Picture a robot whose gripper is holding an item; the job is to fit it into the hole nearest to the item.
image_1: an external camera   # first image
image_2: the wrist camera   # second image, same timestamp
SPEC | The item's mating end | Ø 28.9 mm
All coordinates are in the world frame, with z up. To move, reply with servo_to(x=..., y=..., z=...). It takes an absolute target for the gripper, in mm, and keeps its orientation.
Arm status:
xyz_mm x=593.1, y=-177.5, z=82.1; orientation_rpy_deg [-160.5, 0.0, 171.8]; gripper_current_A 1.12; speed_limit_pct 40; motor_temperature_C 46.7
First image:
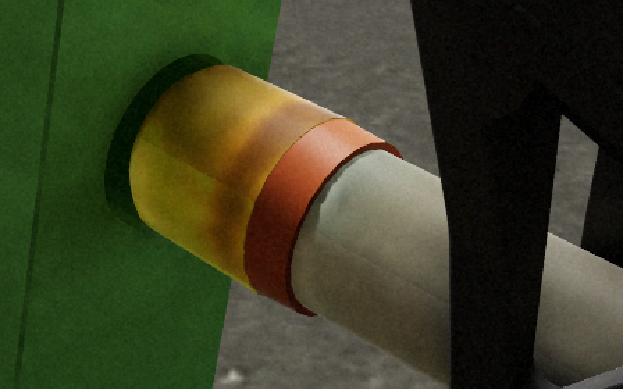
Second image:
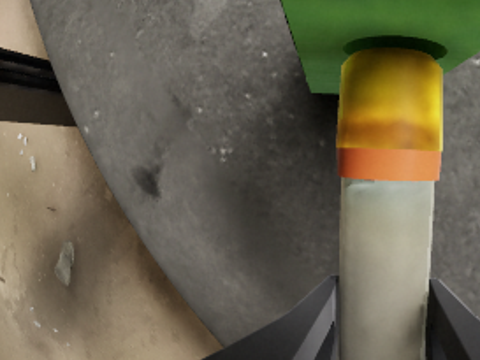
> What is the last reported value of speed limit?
40%
